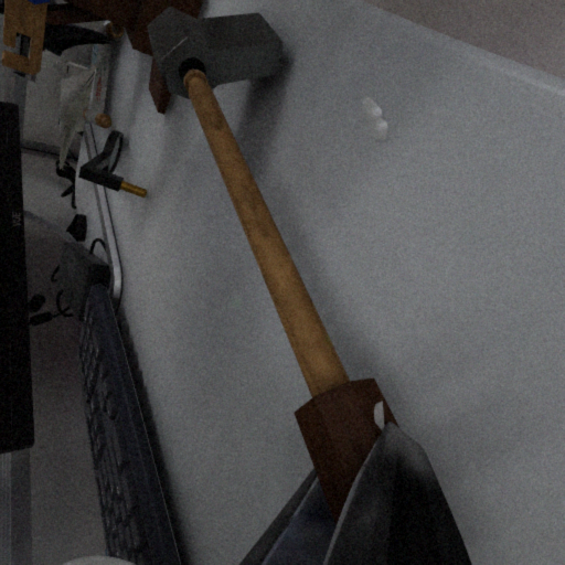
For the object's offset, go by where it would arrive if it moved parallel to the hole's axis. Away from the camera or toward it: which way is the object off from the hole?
toward

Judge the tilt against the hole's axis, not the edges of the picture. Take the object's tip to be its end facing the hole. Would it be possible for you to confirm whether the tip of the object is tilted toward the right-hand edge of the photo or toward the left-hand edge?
It is tilted toward the right-hand edge.
